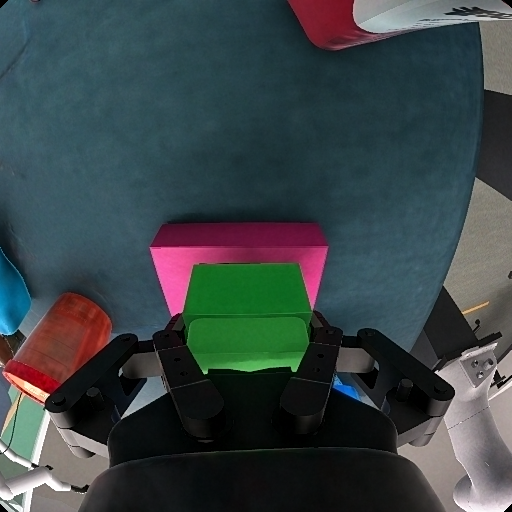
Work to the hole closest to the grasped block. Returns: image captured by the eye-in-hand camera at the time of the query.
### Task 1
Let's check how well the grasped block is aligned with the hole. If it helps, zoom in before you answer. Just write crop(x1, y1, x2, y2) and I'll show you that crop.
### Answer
crop(120, 160, 360, 400)
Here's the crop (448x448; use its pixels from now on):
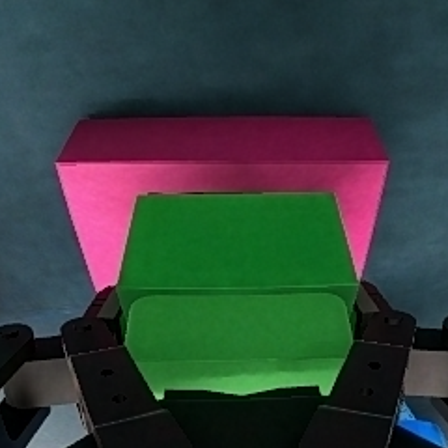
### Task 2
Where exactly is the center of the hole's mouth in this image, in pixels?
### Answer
[236, 254]
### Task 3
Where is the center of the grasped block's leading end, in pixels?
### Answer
[236, 261]
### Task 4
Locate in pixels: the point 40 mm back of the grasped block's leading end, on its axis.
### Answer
[238, 360]
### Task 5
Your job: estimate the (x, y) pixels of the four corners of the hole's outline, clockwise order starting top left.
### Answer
[146, 192], [325, 191], [308, 301], [167, 302]
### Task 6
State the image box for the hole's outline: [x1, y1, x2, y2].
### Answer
[146, 191, 325, 302]
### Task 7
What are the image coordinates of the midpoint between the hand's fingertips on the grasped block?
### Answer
[237, 299]
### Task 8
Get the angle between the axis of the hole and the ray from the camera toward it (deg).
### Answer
47 deg
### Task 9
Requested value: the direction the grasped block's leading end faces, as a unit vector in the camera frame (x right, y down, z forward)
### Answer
[-0.04, -0.61, 0.79]
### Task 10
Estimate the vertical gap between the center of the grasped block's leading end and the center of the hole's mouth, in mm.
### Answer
24.0 mm
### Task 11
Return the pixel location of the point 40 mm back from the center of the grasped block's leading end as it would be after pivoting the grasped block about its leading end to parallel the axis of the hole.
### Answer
[236, 360]
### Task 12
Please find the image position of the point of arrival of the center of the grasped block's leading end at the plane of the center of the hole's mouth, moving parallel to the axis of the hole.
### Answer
[236, 216]
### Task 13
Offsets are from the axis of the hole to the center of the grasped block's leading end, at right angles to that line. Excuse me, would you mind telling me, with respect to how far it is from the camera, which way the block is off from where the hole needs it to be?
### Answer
Too near the camera
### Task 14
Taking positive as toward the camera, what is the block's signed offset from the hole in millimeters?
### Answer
+21.8 mm
